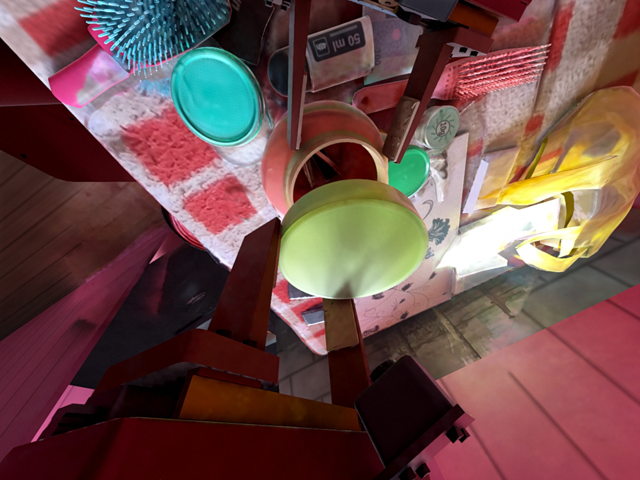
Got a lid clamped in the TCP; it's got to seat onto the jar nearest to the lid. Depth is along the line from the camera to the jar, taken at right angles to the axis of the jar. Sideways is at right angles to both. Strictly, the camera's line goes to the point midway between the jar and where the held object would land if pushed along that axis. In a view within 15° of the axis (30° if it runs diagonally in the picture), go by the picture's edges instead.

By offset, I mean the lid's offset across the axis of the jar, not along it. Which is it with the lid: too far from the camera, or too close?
Too far from the camera, 4.3 mm.

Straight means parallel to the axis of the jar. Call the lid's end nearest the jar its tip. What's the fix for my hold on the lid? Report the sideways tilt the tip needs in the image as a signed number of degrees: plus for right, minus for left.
-14.5°

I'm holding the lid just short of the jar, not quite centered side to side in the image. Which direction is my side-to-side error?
Leftward.

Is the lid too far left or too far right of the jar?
left
